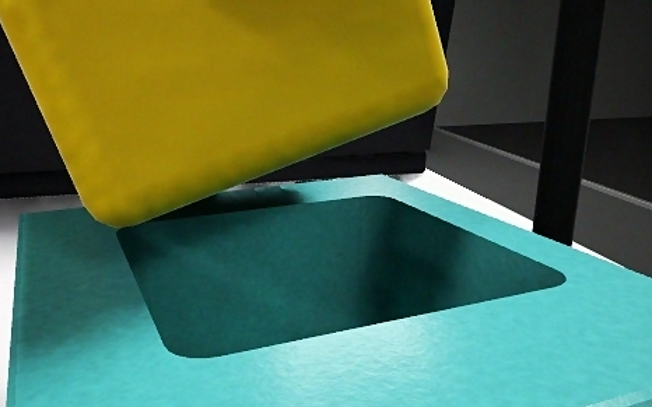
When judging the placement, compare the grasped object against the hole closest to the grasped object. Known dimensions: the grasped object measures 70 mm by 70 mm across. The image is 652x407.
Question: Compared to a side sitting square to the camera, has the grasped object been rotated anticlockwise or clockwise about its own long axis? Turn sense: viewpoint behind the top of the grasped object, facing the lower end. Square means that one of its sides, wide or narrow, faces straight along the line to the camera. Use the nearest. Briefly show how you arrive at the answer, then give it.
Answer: Across its lower end, its midline runs from x=105, y=218 to x=374, y=115
Square to the camera, that would run from x=107, y=213 to x=386, y=114
So it's rolled about 14° anticlockwise
Final answer: anticlockwise
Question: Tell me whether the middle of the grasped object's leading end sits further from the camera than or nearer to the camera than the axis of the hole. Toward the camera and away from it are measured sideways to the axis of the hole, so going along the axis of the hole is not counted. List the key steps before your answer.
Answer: Lower end at x=248, y=163, hole at x=314, y=250
Gap along the axis ≈ 14.0 mm
Pushed straight in, it lands at x=251, y=224
Its miss has a component of 27.6 px further from the camera
Scale that way ≈ 1.4 px/mm
Offset = 27.6 / 1.4 = 19.7 mm
Final answer: further
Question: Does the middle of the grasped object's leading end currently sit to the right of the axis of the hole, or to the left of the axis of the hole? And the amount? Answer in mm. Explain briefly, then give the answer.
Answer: Lower end at x=248, y=163, hole at x=314, y=250
Gap along the axis ≈ 14.0 mm
Pushed straight in, it lands at x=251, y=224
Its miss has a component of 61.4 px to the left
Scale that way ≈ 4.64 px/mm
Offset = 61.4 / 4.64 = 13.2 mm
Final answer: left, 13.2 mm
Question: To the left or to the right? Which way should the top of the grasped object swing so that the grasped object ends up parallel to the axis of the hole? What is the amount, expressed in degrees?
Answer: right, 17°
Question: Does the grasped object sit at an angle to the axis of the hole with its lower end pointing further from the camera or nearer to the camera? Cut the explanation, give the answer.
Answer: nearer
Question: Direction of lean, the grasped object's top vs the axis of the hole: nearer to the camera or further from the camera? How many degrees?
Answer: further, 4°
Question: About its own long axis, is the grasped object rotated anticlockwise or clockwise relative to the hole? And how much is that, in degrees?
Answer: clockwise, 1°
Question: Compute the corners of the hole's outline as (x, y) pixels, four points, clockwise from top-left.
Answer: x=112, y=227, x=383, y=193, x=583, y=281, x=172, y=366
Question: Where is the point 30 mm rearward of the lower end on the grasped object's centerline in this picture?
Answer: x=197, y=25
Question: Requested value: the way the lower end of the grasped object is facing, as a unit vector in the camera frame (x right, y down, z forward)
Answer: [0.32, 0.90, 0.30]
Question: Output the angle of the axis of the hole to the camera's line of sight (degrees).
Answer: 71°
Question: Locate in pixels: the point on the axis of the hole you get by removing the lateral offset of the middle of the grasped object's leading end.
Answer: x=313, y=181
